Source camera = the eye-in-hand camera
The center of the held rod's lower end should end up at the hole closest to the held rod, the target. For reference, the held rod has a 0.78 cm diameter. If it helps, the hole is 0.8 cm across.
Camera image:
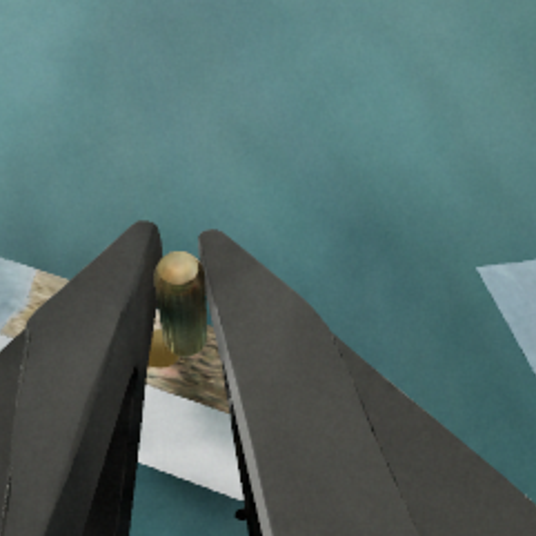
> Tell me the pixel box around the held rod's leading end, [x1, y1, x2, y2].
[165, 324, 205, 360]
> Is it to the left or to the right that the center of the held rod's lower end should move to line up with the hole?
left
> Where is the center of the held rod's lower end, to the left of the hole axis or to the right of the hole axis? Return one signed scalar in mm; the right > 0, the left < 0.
4.7
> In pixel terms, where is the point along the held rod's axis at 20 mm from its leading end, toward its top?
(179, 283)
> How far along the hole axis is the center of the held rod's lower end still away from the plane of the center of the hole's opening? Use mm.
5.9 mm
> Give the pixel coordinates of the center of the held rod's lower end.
(185, 342)
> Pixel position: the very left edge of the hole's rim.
(138, 350)
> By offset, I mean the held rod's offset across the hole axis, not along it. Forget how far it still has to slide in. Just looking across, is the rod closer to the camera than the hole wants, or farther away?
closer
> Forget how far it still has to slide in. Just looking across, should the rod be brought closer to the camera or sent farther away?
farther away
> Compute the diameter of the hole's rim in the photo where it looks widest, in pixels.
43 px
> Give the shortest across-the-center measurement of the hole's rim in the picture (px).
38 px
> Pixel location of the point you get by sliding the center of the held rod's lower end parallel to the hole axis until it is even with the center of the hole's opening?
(186, 356)
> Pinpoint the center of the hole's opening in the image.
(160, 348)
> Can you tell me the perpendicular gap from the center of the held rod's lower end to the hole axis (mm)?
5.2 mm
